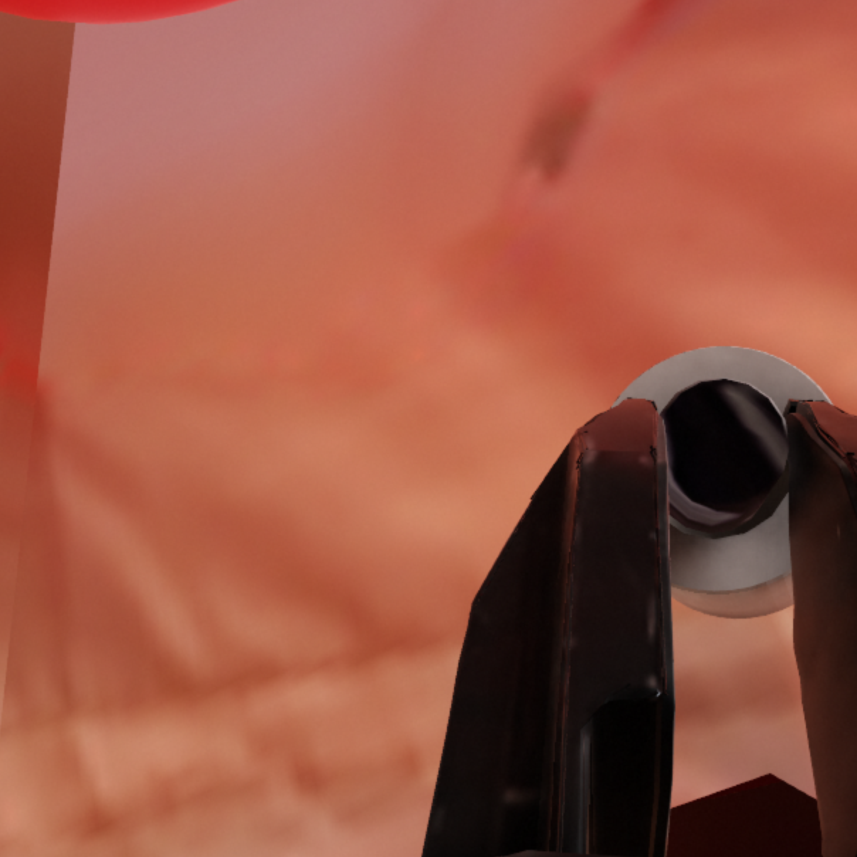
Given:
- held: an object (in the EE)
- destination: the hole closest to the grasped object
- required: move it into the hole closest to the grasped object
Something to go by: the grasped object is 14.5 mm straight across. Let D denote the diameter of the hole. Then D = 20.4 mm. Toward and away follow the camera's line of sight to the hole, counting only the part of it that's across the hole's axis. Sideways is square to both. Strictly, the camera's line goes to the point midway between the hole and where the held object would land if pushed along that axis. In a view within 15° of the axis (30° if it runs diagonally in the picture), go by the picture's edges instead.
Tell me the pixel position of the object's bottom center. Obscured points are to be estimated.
(710, 476)
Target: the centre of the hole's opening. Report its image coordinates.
(715, 463)
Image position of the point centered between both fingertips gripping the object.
(716, 411)
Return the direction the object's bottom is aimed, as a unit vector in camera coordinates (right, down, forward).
[0.08, 0.29, 0.95]
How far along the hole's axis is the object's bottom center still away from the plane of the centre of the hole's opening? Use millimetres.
5.5 mm
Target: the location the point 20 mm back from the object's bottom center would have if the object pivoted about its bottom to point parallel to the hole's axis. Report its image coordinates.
(685, 425)
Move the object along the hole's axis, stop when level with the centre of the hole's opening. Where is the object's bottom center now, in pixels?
(716, 487)
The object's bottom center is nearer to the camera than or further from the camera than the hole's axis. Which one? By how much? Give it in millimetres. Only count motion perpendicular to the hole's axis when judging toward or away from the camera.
Nearer, 3.1 mm
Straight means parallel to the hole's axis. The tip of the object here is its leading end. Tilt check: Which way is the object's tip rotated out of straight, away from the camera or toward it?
The tip is rotated 7° away from the camera.
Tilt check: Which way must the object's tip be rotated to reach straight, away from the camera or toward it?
The tip must be rotated 7° toward the camera.
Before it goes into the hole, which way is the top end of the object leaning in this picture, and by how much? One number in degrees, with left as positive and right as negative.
-9°
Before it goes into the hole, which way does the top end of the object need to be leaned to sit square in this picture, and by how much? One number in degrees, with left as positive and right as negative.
9°
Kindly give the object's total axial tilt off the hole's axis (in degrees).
12°
